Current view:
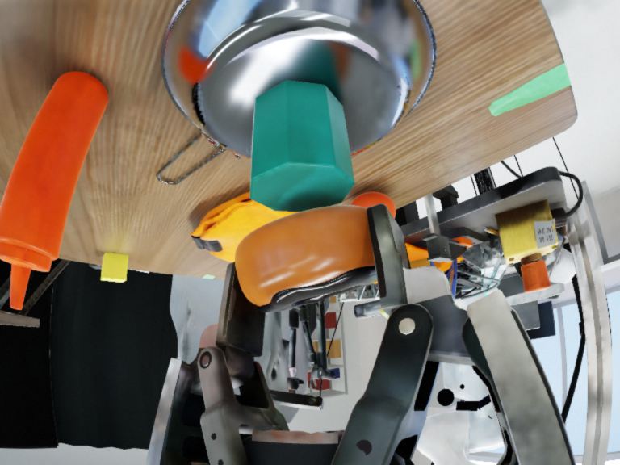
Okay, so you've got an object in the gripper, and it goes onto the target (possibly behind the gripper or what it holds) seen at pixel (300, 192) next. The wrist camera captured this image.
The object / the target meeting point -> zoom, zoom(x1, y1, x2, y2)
zoom(230, 120, 440, 330)
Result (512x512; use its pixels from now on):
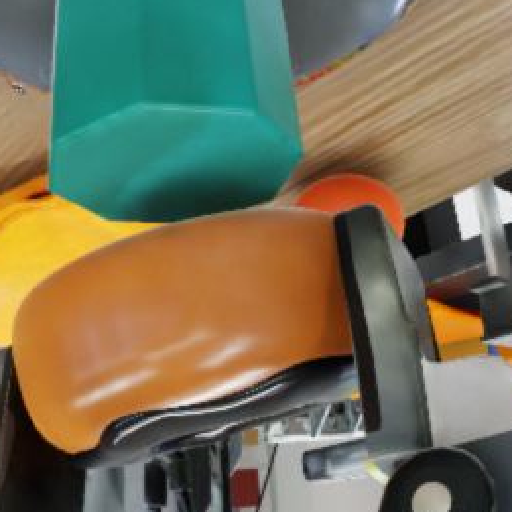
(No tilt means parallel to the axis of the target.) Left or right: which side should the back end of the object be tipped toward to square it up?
Left
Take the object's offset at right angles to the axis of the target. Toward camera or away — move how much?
15 mm toward the camera.
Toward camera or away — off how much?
15 mm away from the camera.
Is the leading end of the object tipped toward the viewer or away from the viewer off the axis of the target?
toward
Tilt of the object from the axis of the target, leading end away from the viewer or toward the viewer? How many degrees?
toward, 4.5°
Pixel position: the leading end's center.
(181, 268)
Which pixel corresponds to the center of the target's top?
(172, 175)
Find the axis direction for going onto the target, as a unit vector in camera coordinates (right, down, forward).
[-0.06, -0.94, 0.33]
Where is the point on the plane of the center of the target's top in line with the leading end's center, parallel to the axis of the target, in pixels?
(178, 214)
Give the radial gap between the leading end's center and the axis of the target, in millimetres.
15 mm
